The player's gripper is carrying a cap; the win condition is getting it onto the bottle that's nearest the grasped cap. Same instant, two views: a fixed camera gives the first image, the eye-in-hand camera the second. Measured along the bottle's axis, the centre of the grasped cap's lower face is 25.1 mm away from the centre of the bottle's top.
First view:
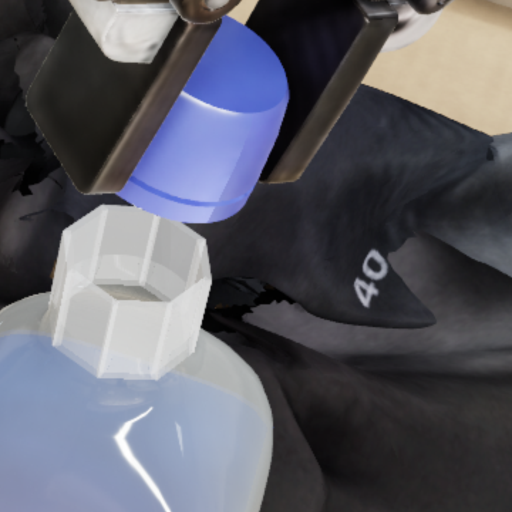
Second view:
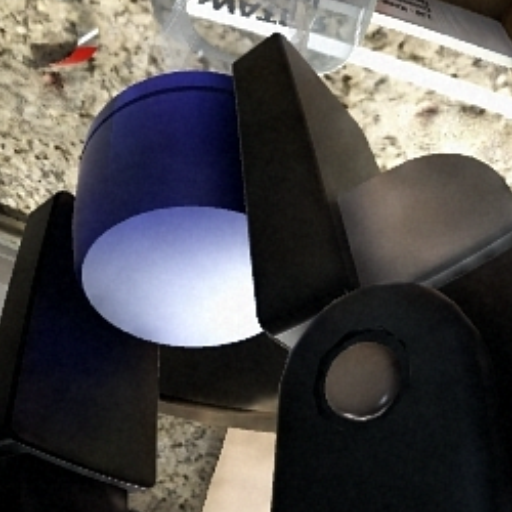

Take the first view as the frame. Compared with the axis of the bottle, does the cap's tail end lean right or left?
Right
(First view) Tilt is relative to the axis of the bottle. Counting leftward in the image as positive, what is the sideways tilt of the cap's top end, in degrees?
-13°
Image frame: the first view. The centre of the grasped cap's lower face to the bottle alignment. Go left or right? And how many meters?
Right, 0.0002 m
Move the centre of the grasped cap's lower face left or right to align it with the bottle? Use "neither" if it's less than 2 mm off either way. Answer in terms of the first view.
neither
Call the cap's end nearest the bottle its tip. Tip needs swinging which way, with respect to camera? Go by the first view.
Away from the camera.
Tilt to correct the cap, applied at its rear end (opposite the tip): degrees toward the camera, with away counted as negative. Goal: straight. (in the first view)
4°
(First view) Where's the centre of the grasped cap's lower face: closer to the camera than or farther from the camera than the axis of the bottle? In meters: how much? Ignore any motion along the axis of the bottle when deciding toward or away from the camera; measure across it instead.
Closer, 0.0037 m
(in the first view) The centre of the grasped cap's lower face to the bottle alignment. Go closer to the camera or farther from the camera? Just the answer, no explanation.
Farther
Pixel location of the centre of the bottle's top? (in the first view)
(137, 255)
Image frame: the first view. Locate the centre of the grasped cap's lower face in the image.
(158, 157)
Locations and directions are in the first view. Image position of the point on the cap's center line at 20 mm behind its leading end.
(210, 64)
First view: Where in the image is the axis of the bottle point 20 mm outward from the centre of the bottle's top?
(157, 166)
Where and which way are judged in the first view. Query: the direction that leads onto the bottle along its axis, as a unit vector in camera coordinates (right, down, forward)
[-0.19, 0.74, 0.65]
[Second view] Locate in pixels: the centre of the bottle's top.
(230, 52)
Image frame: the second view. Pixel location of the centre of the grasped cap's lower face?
(194, 166)
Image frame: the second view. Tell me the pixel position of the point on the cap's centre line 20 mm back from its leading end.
(192, 277)
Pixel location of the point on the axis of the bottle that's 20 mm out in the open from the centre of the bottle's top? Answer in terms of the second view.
(203, 124)
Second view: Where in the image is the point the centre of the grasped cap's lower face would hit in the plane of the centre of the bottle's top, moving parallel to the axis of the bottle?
(228, 70)
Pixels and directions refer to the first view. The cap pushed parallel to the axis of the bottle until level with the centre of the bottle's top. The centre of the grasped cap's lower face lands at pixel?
(133, 270)
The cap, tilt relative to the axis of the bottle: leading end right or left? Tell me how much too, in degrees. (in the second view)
Left, 12°
